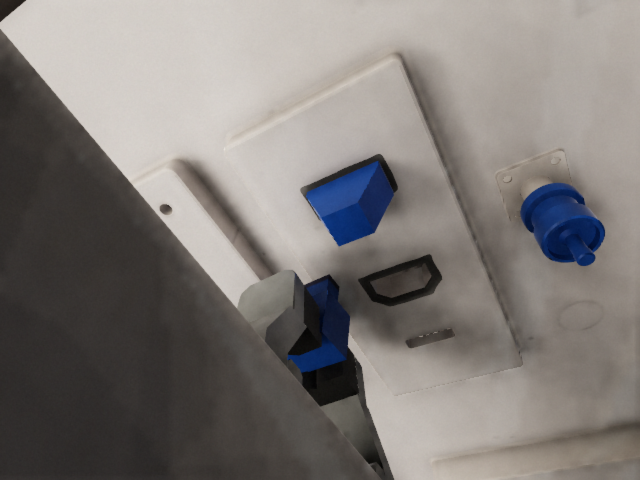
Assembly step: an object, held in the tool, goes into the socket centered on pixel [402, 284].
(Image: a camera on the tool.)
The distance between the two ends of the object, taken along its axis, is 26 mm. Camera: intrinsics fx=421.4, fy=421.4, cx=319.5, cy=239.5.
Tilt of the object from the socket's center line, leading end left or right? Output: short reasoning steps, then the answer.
Leading end at [314, 291]
20 mm back along its center line: [305, 339]
If it were straight, that would be at [308, 339]
The difference has a component of 2.7 px left
At about 3.5 px/mm, that's 2.7 / 3.5 = 0.8 mm
Its back end leans asin(0.8 / 20) = 2° that way, so its leading end points right
Answer: Right
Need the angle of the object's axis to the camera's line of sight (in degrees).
44°
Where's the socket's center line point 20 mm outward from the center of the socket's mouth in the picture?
[407, 332]
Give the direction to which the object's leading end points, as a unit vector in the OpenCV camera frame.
[0.12, -0.59, 0.80]
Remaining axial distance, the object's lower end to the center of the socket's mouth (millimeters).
0.9 mm
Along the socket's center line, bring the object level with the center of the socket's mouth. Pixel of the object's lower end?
[315, 289]
